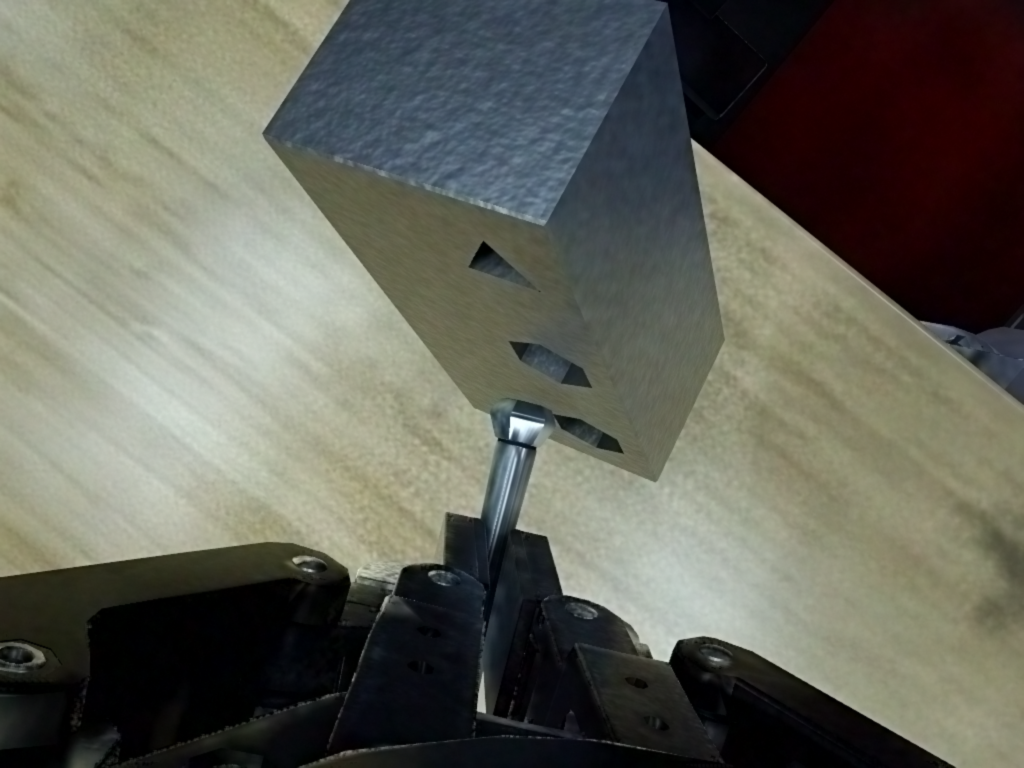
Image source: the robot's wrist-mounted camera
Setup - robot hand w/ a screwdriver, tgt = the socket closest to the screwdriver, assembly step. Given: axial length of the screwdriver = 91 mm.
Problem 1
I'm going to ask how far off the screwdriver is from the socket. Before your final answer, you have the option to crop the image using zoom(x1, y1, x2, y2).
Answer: zoom(400, 260, 680, 540)
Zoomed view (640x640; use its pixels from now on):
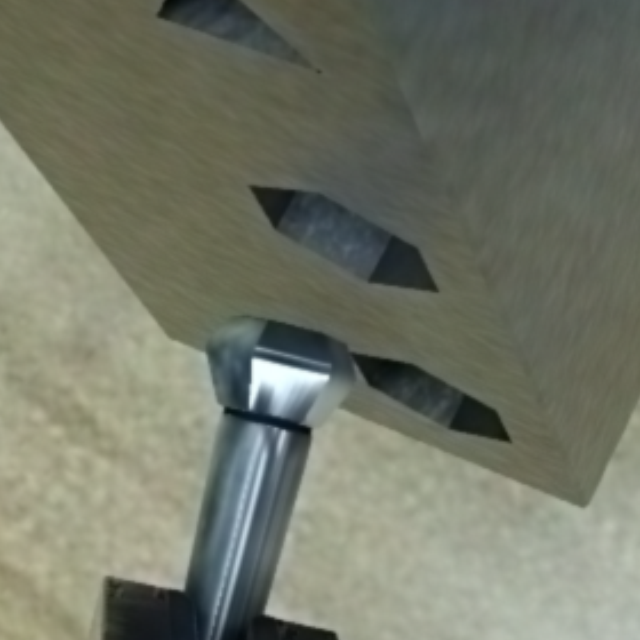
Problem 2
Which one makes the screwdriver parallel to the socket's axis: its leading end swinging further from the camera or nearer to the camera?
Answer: further
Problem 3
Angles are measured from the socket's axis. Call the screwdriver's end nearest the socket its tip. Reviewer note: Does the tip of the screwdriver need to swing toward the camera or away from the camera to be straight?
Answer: The tip needs to swing 10° away from the camera.
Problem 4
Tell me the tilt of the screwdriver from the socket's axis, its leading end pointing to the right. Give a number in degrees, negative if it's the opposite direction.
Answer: -14
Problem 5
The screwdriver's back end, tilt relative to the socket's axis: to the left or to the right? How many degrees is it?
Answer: right, 14°
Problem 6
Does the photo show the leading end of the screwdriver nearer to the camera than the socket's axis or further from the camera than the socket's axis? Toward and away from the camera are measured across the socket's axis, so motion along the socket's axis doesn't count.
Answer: further
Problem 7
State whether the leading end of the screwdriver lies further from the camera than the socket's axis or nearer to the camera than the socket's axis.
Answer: further
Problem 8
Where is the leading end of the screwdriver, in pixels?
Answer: (290, 326)
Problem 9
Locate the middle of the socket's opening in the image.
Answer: (344, 239)
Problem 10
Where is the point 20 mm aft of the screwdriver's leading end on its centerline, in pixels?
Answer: (230, 573)
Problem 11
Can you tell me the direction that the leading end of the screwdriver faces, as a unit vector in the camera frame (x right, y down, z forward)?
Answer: [0.23, -0.97, 0.08]
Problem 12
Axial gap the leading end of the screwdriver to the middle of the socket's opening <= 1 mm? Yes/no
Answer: no
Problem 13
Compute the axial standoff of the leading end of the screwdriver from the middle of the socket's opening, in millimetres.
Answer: 6.9 mm
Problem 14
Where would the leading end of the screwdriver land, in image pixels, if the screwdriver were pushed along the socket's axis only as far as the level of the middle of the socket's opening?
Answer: (329, 251)
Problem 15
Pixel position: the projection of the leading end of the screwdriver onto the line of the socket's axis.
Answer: (303, 315)
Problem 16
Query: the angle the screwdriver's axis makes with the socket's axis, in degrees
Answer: 18°
